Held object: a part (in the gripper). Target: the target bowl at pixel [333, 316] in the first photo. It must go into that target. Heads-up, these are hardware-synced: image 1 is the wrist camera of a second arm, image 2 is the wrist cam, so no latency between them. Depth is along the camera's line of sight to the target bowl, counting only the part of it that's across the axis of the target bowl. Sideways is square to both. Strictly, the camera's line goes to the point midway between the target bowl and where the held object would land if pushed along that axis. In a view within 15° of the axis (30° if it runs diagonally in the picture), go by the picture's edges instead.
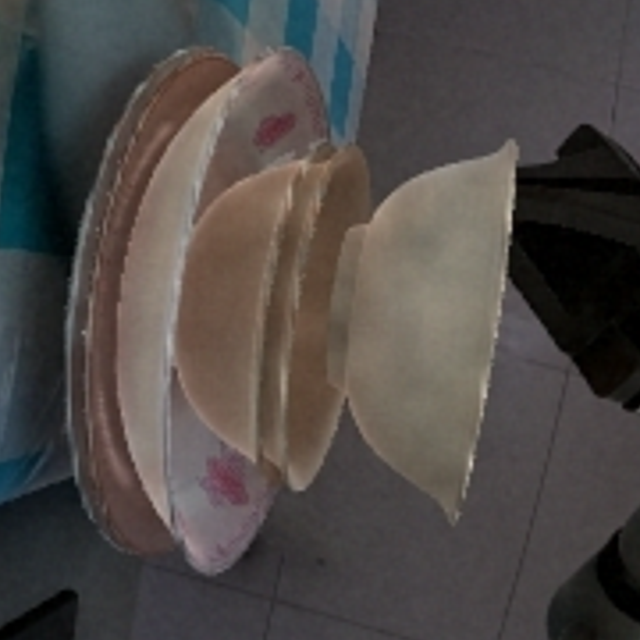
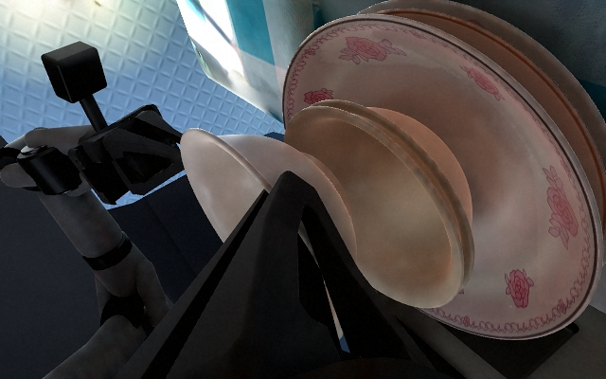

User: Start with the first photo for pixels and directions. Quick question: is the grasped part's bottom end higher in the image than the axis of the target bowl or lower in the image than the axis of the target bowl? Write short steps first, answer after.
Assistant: Leading end at [342, 306], target bowl at [333, 316]
Gap along the axis ≈ 6.2 mm
Pushed straight in, it lands at [322, 302]
Its miss has a component of 12.2 px toward the top of the picture
Scale that way ≈ 3.16 px/mm
Offset = 12.2 / 3.16 = 3.9 mm
Answer: higher
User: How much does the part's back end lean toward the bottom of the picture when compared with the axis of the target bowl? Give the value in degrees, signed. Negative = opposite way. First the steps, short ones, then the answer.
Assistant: Leading end at [342, 306]
30 mm back along its center line: [443, 324]
If it were straight, that would be at [442, 327]
The difference has a component of 3.9 px toward the top of the picture
At about 3.37 px/mm, that's 3.9 / 3.37 = 1.2 mm
Its back end leans asin(1.2 / 30) = 2° that way, so its leading end points toward the bottom of the picture
Answer: -2
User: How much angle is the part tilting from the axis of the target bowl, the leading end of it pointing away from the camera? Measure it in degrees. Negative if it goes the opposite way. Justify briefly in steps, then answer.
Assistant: If it were straight, the part would be seen about 80° from end-on
It's seen about 82° from end-on
Its back end leans 82 - 80 = 2° further from the camera, so its leading end points nearer to the camera
Answer: -2
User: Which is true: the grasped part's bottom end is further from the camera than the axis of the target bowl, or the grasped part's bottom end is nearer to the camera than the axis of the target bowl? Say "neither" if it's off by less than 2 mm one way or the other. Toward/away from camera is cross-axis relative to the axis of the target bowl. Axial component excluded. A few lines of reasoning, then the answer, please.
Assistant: The first photo: leading end at [342, 306], target bowl at [333, 316]
The second photo: leading end at [317, 192], target bowl at [355, 212]
Let g be the gap along the axis, d the offset away from the first photo's camera, and s the offset downward in the first photo
s ≈ -3.9 mm
In the first photo it looks 2.1 mm out along the axis: 0.98 g + 0.19 d = 2.1
In the second photo it looks -20.5 mm across the axis (down is positive): 0.86 d + 0.51 s = -20.5
Solving: g = 6.3 mm, d = -21.5 mm
Answer: nearer
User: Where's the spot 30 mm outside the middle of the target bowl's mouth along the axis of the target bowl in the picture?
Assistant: [425, 336]
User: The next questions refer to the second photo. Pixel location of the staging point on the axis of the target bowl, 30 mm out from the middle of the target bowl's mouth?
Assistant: [310, 248]
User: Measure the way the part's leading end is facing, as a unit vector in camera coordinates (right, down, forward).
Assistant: [0.73, -0.52, 0.44]
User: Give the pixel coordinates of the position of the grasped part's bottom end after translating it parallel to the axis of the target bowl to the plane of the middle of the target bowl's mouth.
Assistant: [325, 186]
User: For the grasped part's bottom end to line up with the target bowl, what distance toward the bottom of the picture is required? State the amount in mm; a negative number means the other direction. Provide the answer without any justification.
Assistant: +20.0
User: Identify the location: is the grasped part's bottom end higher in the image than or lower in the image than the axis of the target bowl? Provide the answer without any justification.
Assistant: higher
